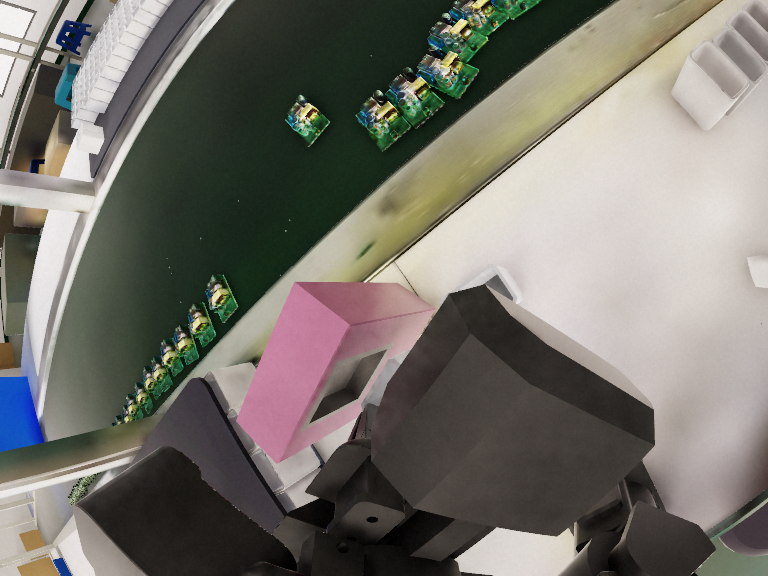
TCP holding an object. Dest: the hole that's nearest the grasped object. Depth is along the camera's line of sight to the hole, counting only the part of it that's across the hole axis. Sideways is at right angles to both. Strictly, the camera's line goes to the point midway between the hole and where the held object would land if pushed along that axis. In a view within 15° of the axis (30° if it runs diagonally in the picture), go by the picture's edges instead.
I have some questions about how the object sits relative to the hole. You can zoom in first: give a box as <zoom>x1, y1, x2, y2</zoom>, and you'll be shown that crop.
<zoom>230, 280, 460, 510</zoom>
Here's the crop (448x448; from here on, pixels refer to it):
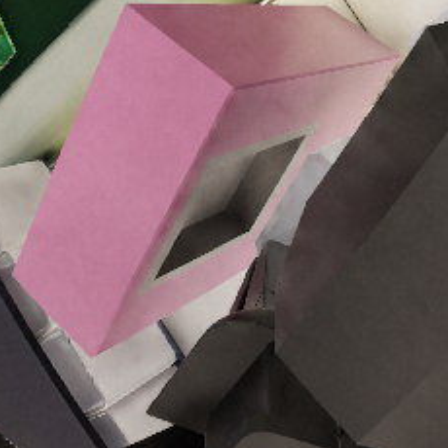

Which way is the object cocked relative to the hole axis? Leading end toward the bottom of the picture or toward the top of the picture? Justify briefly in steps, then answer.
Leading end at (332, 172)
10 mm back along its center line: (360, 196)
If it were straight, that would be at (362, 194)
The difference has a component of 3.3 px toward the bottom of the picture
At about 3.78 px/mm, that's 3.3 / 3.78 = 0.9 mm
Its back end leans asin(0.9 / 10) = 5° that way, so its leading end points toward the top of the picture
Answer: Up

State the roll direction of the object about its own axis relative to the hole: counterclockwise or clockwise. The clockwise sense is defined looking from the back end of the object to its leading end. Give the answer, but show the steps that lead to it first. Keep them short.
Across its leading end, its midline runs from (305, 215) to (362, 124)
Matched to the hole, that would run from (299, 218) to (367, 122)
So it's rolled about 10° counterclockwise
Answer: Counterclockwise

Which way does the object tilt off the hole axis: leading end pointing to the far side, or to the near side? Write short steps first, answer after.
If it were straight, the object would be seen about 78° from end-on
It's seen about 76° from end-on
Its back end leans 78 - 76 = 2° to the near side, so its leading end points to the far side
Answer: Far side

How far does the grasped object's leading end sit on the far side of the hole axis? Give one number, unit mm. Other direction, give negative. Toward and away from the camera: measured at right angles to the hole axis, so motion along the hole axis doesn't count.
3.8

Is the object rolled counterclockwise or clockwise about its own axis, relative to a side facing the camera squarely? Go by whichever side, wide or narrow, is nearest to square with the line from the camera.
Counterclockwise

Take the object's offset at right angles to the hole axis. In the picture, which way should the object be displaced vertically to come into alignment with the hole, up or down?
Down

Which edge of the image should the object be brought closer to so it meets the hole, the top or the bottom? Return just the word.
bottom

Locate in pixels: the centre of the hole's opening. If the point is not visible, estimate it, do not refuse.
(234, 203)

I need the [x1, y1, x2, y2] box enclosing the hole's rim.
[153, 134, 306, 280]

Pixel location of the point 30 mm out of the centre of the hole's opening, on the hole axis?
(322, 273)

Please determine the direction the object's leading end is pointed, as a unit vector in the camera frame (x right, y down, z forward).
[-0.71, -0.58, 0.41]

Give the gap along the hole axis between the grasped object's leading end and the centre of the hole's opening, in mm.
14.8 mm

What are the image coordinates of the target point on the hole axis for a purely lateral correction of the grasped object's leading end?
(277, 237)

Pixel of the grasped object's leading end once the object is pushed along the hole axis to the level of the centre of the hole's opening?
(290, 140)
